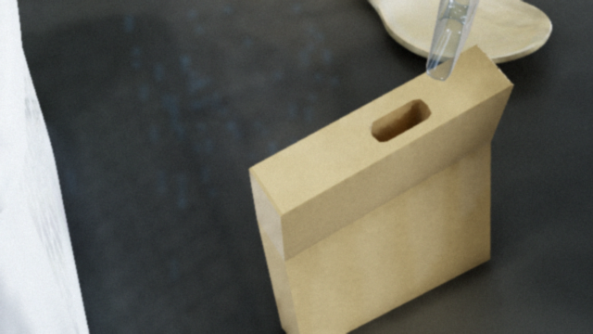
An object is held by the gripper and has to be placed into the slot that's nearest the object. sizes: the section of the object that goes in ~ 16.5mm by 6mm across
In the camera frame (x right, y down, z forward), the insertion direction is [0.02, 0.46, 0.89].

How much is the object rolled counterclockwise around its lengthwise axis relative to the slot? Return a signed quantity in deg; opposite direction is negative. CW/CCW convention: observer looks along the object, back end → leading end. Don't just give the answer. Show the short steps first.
Across its leading end, its midline runs from [435, 50] to [457, 58]
Matched to the slot, that would run from [439, 45] to [453, 62]
So it's rolled about 33° counterclockwise
=> 33

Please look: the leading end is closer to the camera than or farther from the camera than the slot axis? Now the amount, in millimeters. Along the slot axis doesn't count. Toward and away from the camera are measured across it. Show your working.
Leading end at [446, 54], slot at [400, 120]
Gap along the axis ≈ 20.2 mm
Pushed straight in, it lands at [435, 99]
Its miss has a component of 27.5 px farther from the camera
Scale that way ≈ 3.32 px/mm
Offset = 27.5 / 3.32 = 8.3 mm
=> 8.3 mm farther

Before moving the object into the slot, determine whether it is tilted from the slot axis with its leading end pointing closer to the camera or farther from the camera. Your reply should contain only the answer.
Farther

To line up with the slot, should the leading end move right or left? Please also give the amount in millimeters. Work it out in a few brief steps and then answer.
Leading end at [446, 54], slot at [400, 120]
Gap along the axis ≈ 20.2 mm
Pushed straight in, it lands at [435, 99]
Its miss has a component of 29.4 px right
Scale that way ≈ 3.92 px/mm
Offset = 29.4 / 3.92 = 7.5 mm
=> 7.5 mm left

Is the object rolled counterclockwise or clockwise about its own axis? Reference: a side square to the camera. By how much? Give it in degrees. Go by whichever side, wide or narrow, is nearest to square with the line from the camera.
9 deg clockwise
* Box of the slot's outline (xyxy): [369, 99, 430, 141]
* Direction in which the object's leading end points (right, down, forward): [0.05, 0.33, 0.94]
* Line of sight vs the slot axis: 31 deg
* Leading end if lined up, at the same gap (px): [408, 76]
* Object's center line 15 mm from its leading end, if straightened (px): [456, 14]
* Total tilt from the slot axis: 8 deg
